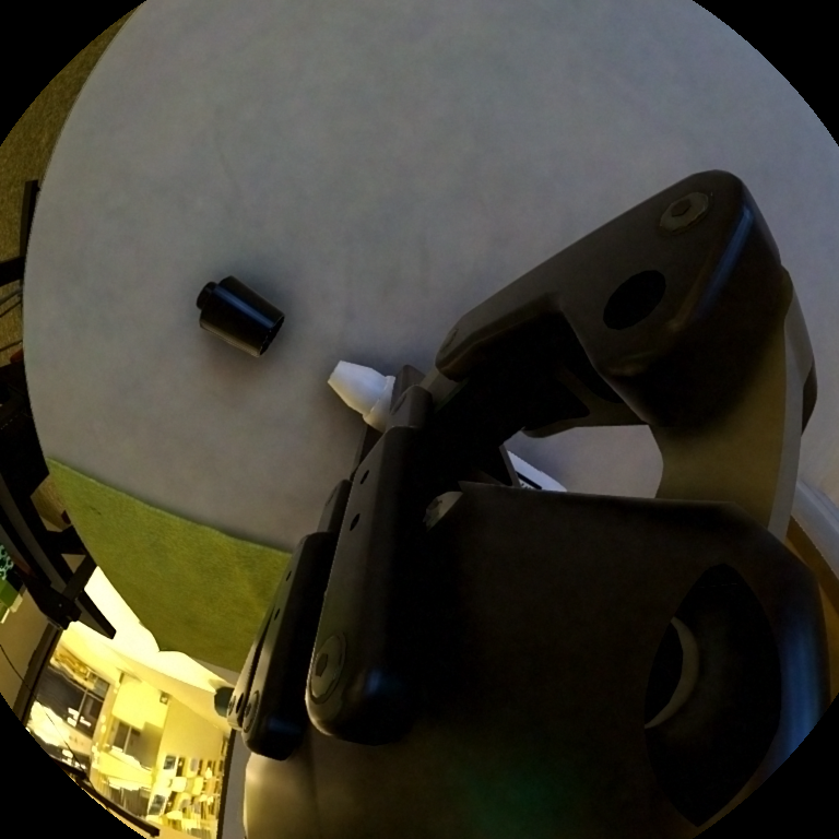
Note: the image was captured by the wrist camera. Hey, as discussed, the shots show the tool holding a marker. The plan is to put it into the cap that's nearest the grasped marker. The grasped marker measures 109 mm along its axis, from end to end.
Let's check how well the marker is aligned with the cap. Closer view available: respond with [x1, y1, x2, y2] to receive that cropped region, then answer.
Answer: [220, 300, 400, 480]
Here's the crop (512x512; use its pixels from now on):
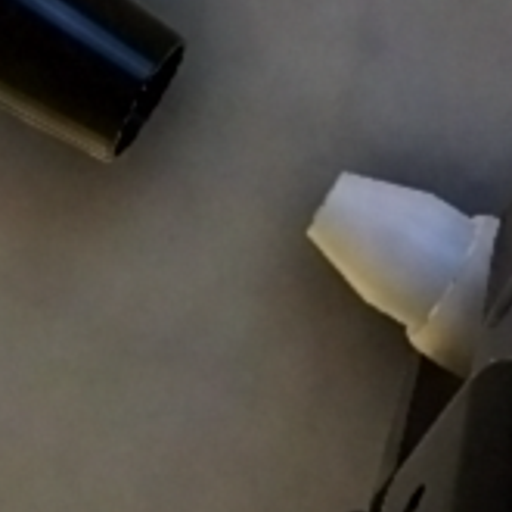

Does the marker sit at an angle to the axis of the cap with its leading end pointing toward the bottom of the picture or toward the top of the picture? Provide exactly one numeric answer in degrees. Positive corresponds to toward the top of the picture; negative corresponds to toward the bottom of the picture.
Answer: -0.2

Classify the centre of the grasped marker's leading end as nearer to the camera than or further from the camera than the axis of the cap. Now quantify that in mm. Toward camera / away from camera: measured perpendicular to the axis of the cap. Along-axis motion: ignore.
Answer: Unclear from this view: probably between 3.0 mm nearer and 8.0 mm further. I'd look again from closer, or from another side.

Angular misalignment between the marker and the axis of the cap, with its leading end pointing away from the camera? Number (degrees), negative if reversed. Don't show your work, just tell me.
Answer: 0.5

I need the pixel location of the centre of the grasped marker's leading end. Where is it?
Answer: (324, 202)

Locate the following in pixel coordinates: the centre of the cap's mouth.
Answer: (149, 100)

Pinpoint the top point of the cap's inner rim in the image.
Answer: (183, 44)

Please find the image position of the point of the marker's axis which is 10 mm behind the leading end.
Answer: (398, 247)

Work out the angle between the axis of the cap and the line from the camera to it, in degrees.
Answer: 81.4°

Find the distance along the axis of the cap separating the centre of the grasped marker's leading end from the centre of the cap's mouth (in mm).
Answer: 23.4 mm

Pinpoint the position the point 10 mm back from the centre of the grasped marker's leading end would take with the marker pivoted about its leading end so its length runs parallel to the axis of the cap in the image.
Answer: (397, 247)

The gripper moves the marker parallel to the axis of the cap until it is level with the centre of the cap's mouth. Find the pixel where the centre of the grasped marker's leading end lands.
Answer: (152, 95)
